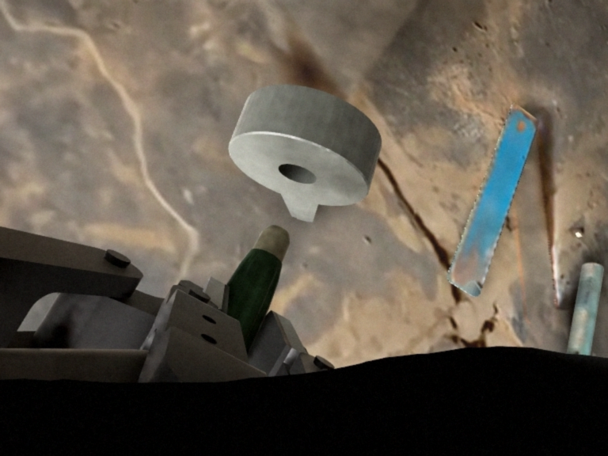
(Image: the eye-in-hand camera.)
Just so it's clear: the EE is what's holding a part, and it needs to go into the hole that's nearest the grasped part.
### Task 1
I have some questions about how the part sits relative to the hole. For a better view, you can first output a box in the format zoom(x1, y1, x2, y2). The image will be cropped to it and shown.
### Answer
zoom(180, 110, 460, 390)
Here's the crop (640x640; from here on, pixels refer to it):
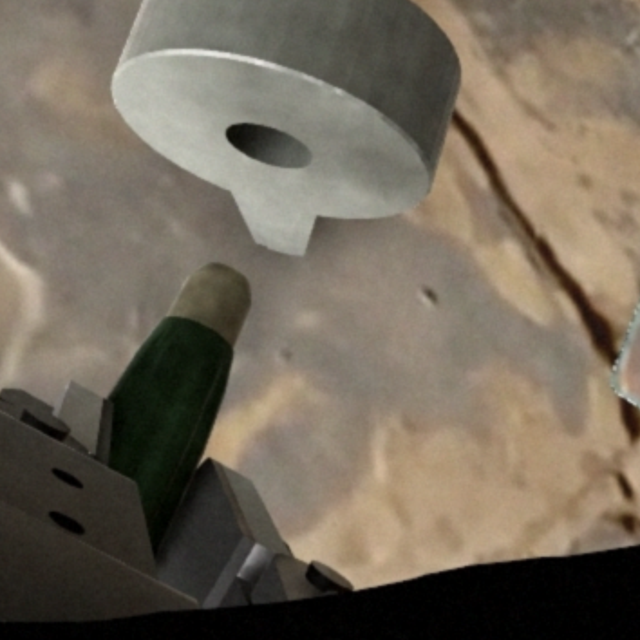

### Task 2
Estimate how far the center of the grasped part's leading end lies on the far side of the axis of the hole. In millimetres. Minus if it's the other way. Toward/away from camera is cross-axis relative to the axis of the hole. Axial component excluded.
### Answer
-9.2
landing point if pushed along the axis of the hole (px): [278, 126]
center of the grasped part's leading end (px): [228, 273]
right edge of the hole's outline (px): [312, 161]
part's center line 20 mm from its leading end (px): [175, 382]
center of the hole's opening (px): [269, 146]

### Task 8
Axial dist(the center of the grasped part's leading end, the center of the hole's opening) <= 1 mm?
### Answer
no
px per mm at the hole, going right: 5.8

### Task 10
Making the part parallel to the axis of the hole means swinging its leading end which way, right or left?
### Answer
left

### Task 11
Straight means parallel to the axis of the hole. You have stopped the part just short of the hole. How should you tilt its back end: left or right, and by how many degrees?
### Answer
Right, 7°
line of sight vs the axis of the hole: 67°

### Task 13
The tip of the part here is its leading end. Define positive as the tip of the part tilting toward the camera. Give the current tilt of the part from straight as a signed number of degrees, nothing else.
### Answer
-12
